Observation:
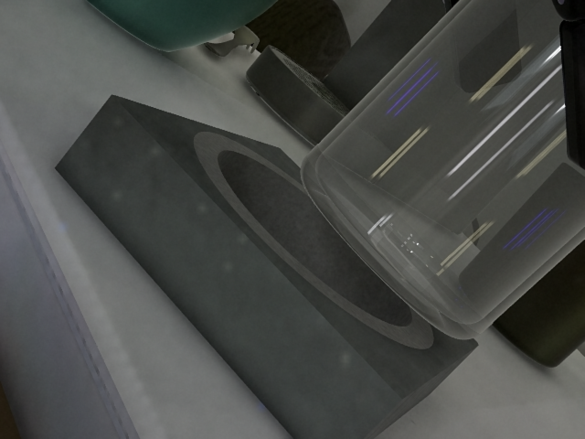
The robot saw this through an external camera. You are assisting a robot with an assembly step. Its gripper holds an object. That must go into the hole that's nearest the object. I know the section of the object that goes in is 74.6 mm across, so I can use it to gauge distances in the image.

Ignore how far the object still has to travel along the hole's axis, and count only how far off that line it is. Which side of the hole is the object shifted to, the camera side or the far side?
The far side, 6.9 mm.
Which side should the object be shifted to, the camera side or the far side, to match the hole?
The camera side, 6.9 mm.
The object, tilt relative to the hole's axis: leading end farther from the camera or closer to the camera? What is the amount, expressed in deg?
4° closer
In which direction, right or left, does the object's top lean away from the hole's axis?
Right
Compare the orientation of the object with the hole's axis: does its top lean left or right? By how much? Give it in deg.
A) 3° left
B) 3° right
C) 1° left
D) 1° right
B
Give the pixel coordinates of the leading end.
(377, 257)
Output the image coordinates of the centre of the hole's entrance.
(317, 234)
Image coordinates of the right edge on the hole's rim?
(411, 321)
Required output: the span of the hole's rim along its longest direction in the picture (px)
255
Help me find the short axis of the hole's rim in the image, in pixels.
56
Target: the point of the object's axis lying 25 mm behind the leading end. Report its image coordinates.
(437, 199)
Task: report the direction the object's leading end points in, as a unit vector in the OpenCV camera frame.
[-0.70, 0.70, 0.15]
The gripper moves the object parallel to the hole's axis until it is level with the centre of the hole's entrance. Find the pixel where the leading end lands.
(364, 271)
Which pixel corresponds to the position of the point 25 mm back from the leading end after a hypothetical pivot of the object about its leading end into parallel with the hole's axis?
(433, 196)
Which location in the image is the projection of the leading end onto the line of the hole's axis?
(330, 220)
